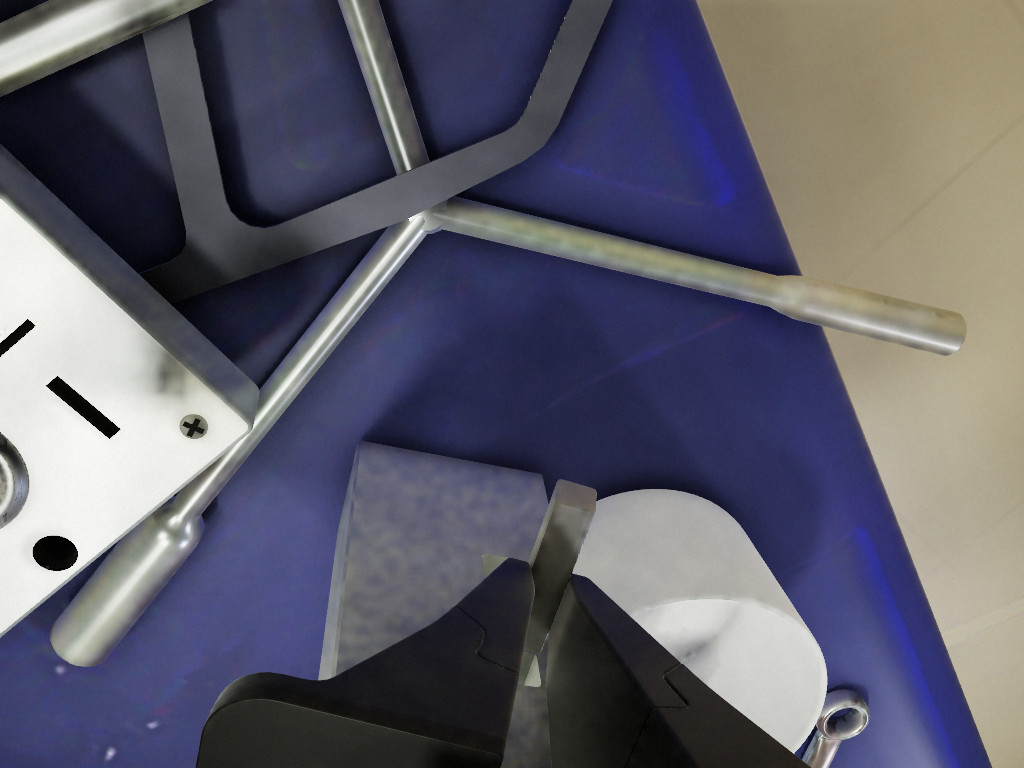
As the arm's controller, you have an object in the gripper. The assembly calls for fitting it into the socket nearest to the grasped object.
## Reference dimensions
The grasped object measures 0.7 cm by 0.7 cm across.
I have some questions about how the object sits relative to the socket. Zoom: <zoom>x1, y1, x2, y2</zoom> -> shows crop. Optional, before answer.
<zoom>360, 468, 660, 768</zoom>
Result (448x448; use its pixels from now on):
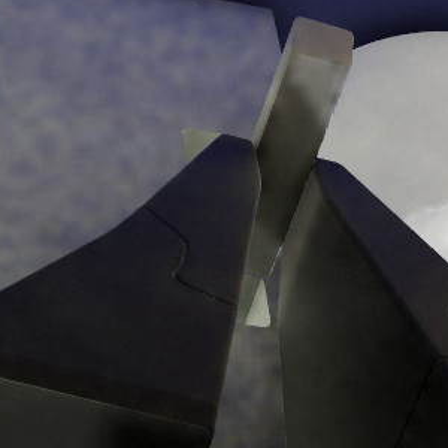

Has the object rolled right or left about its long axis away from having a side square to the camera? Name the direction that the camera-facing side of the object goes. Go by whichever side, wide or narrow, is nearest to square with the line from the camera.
right

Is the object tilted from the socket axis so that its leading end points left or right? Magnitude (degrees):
1 deg left

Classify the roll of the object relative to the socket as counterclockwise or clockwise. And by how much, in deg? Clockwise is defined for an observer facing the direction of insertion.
11 deg clockwise

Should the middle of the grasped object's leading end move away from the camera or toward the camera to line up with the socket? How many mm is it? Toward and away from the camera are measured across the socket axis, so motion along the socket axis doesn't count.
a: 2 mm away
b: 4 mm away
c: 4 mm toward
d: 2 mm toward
c

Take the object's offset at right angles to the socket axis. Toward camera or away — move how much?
4 mm toward the camera.

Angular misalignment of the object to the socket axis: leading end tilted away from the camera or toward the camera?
away

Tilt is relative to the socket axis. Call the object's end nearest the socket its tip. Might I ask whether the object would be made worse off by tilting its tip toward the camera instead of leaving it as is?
No

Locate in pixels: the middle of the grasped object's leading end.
(244,251)

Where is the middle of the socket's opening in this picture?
(233,297)

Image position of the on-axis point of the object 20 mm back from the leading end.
(291,127)

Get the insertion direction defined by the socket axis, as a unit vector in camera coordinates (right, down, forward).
[-0.26, 0.87, 0.41]

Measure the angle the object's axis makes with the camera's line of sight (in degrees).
48

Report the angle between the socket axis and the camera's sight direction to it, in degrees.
50

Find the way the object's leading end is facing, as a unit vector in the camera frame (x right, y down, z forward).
[-0.26, 0.84, 0.48]

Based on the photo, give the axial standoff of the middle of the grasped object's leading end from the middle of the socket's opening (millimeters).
4

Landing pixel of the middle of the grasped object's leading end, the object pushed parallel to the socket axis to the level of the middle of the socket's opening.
(236,274)

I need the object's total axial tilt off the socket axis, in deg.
4
